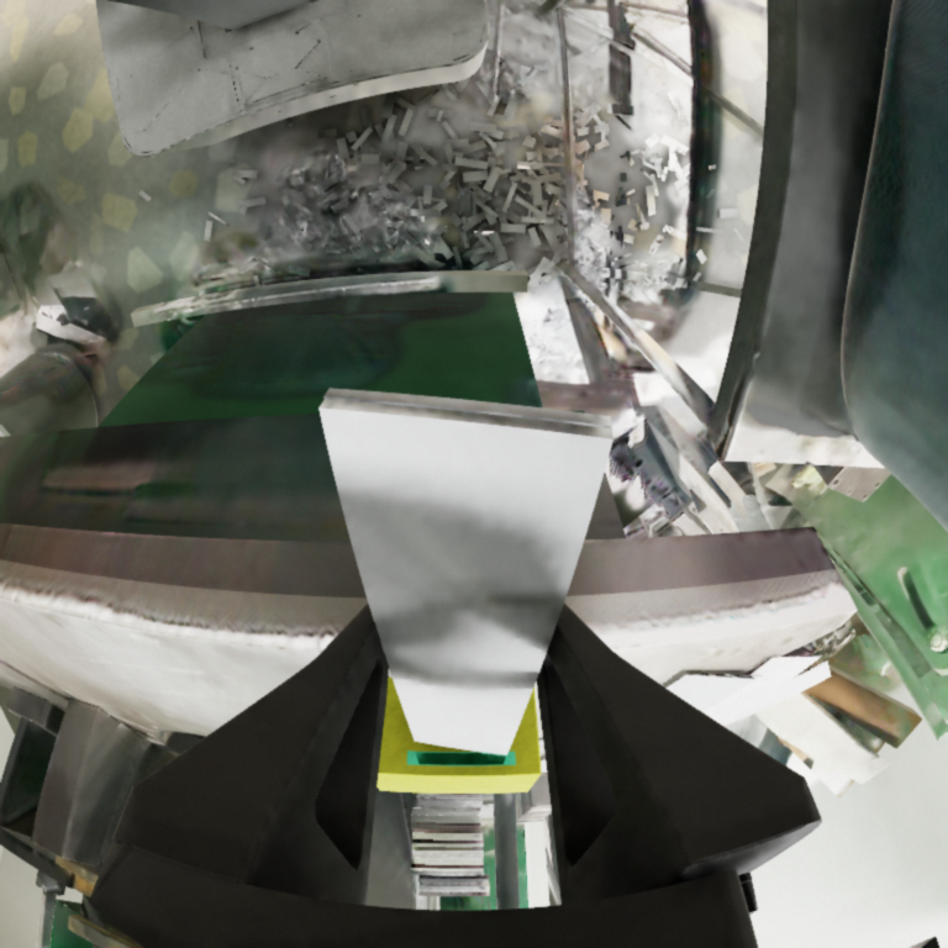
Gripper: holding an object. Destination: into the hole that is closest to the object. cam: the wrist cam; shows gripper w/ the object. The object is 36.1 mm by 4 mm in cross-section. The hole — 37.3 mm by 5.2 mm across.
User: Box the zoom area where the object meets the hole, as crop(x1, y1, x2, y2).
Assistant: crop(300, 500, 610, 810)
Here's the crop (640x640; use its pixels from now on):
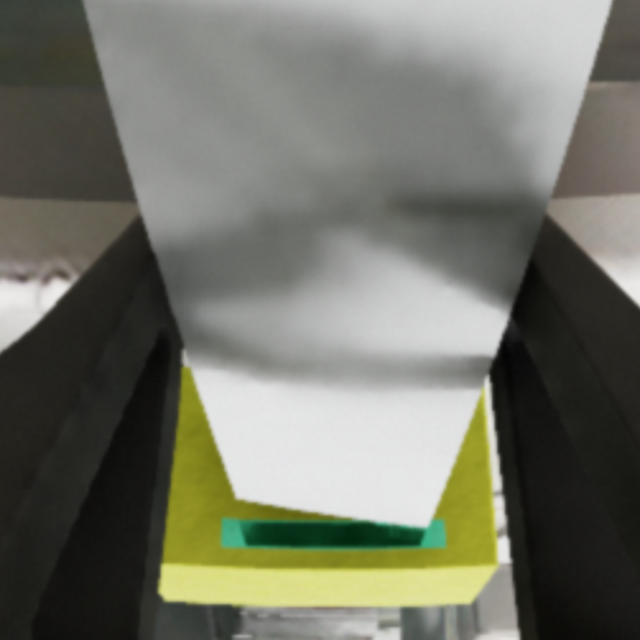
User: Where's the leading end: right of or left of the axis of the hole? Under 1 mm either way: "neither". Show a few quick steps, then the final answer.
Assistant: Leading end at [332, 505], hole at [333, 535]
Gap along the axis ≈ 9.2 mm
Pushed straight in, it lands at [333, 517]
Its miss has a component of 0.4 px left
Scale that way ≈ 5.18 px/mm
Offset = 0.4 / 5.18 = 0.1 mm
Final answer: neither
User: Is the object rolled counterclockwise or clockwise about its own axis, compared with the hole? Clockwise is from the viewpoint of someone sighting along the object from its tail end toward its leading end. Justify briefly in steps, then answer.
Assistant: Across its leading end, its midline runs from [237, 488] to [429, 518]
Matched to the hole, that would run from [236, 503] to [429, 503]
So it's rolled about 9° clockwise
Final answer: Clockwise
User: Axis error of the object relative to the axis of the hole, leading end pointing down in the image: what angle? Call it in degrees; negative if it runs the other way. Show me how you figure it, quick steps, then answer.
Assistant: Leading end at [332, 505]
50 mm back along its center line: [332, 422]
If it were straight, that would be at [331, 414]
The difference has a component of 8.0 px down in the image
At about 6.37 px/mm, that's 8.0 / 6.37 = 1.3 mm
Its tail end leans asin(1.3 / 50) = 1° that way, so its leading end points up in the image
Final answer: -1
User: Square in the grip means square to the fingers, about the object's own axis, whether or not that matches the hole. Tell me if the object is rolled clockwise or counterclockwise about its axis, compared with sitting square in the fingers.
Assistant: Clockwise
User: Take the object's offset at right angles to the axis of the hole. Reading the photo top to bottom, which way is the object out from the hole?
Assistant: Toward the top
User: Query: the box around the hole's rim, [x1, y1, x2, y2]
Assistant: [236, 520, 430, 546]
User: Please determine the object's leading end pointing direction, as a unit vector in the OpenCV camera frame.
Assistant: [-0.02, 0.73, 0.68]
